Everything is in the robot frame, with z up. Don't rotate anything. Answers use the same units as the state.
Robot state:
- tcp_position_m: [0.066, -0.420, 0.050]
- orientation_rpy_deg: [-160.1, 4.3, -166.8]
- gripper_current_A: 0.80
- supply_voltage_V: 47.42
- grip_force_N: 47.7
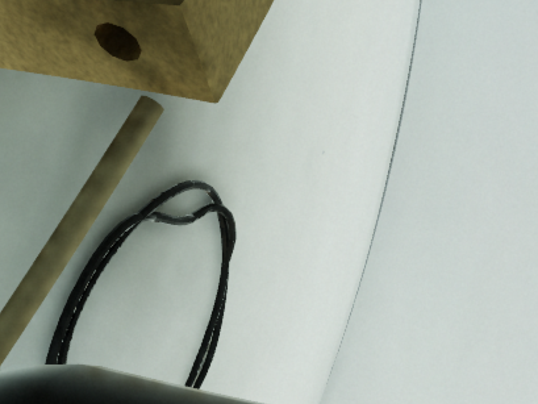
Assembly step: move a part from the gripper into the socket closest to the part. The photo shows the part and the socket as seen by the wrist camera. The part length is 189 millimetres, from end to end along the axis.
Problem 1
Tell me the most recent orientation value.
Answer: [-160.1, 4.3, -166.8]
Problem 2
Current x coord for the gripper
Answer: 0.066 m
